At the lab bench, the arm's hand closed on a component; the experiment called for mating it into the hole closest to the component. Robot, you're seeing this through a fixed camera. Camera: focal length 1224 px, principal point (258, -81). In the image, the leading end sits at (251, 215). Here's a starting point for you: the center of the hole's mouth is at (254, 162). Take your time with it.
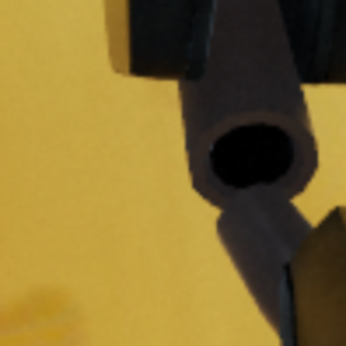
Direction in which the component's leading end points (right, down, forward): [-0.45, -0.44, 0.78]
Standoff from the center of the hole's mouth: 8 mm
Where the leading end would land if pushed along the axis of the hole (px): (238, 129)

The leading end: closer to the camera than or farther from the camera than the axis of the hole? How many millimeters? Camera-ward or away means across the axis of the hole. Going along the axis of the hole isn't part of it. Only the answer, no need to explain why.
Closer, 3 mm

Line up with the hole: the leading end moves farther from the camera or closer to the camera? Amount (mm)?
Farther, 3 mm

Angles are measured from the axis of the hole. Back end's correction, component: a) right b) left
b

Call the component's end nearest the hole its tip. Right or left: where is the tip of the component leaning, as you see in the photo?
left
